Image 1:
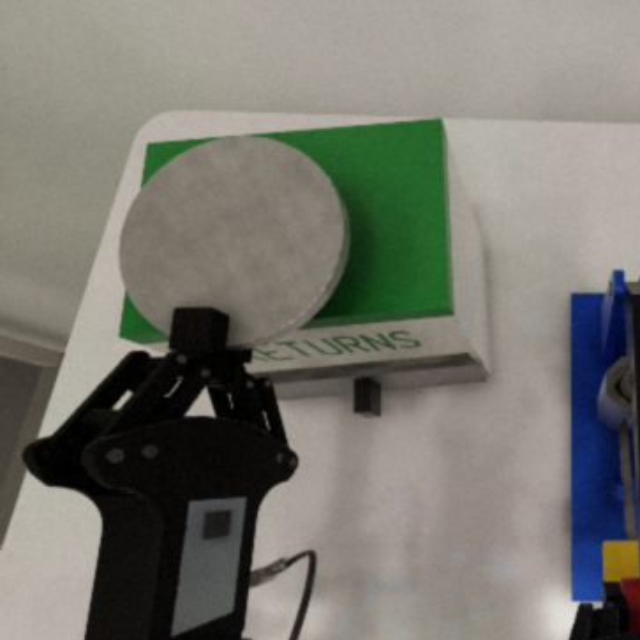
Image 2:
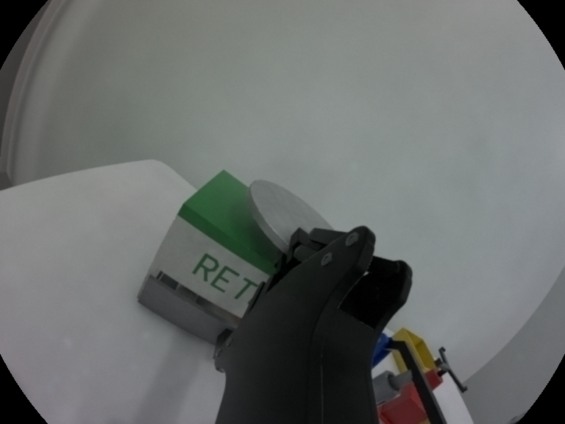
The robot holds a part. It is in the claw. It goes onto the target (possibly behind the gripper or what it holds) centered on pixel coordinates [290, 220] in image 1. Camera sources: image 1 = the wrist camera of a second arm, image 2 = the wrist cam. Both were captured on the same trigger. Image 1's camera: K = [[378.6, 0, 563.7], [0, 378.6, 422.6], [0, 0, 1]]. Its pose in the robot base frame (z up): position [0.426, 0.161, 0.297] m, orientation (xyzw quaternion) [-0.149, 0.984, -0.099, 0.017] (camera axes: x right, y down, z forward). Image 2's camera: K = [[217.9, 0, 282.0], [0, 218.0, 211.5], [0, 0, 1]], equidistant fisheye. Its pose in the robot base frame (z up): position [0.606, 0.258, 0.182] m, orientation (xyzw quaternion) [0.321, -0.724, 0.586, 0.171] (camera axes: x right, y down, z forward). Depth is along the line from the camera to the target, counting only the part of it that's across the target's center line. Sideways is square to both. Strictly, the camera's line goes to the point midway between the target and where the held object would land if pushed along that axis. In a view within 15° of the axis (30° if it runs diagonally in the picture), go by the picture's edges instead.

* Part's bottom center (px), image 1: [241, 244]
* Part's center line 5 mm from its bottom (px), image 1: [232, 238]
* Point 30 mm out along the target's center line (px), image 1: [245, 174]
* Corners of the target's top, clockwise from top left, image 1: [146, 142], [442, 117], [449, 307], [117, 337]
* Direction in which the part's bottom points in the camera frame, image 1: [0.02, 0.13, 0.99]
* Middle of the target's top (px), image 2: [284, 234]
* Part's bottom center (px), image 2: [302, 228]
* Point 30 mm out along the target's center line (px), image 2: [304, 211]
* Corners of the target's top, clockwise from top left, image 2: [182, 202], [223, 168], [331, 248], [362, 315]
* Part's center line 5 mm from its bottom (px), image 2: [306, 224]
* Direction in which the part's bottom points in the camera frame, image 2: [-0.61, 0.72, 0.33]
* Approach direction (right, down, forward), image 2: [-0.62, 0.74, 0.26]
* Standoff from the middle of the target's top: 24.4 mm
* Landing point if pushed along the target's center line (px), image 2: [282, 250]
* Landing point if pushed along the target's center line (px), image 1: [279, 274]

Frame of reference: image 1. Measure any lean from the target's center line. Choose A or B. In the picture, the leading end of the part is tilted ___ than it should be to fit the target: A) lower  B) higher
B

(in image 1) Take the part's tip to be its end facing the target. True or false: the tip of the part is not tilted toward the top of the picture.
False

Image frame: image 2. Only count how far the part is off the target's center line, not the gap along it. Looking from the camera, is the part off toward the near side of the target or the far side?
Near side
